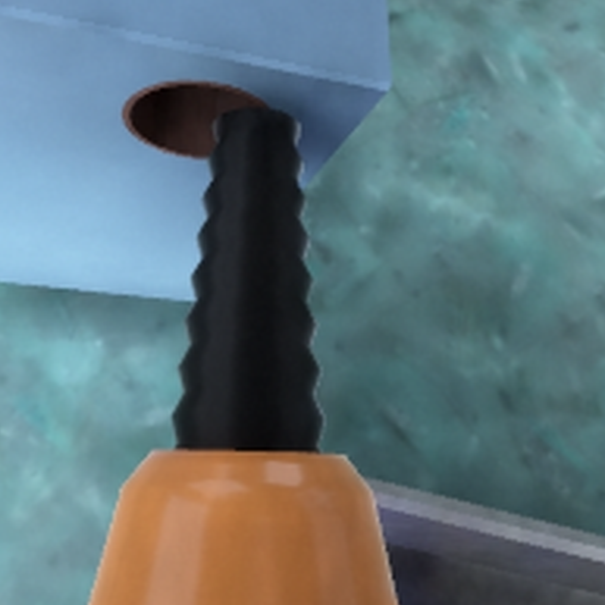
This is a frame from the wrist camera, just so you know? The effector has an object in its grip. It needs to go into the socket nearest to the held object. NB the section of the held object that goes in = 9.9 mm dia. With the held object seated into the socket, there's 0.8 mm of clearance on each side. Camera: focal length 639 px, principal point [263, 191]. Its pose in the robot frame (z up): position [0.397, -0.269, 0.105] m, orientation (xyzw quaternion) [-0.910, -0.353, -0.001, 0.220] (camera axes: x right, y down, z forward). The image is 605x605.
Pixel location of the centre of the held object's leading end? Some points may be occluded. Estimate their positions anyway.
[256, 124]
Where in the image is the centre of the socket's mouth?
[200, 124]
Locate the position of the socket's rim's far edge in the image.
[201, 156]
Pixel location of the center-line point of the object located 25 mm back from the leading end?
[246, 479]
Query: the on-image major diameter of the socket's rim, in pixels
143 px
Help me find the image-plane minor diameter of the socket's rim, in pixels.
71 px
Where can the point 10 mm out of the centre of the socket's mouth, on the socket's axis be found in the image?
[191, 240]
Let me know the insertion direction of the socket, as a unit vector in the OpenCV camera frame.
[0.03, -0.91, 0.41]
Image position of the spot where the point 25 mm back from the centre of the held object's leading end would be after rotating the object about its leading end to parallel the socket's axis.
[241, 479]
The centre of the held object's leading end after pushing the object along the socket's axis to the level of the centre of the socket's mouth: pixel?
[257, 111]
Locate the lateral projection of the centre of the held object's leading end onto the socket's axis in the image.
[199, 136]
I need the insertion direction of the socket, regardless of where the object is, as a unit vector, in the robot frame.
[-0.62, 0.78, 0.00]
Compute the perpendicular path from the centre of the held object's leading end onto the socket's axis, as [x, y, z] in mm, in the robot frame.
[-3.3, -2.6, -2.9]
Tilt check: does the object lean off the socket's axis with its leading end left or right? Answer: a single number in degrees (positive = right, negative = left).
-1
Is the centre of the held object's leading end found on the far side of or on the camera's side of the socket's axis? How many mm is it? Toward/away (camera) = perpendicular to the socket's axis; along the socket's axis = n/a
Camera's side, 2.6 mm
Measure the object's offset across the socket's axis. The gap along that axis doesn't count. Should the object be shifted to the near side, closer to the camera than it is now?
No
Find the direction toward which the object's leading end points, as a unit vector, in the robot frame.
[-0.63, 0.77, 0.01]
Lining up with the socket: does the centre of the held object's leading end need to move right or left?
Left
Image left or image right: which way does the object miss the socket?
Image right
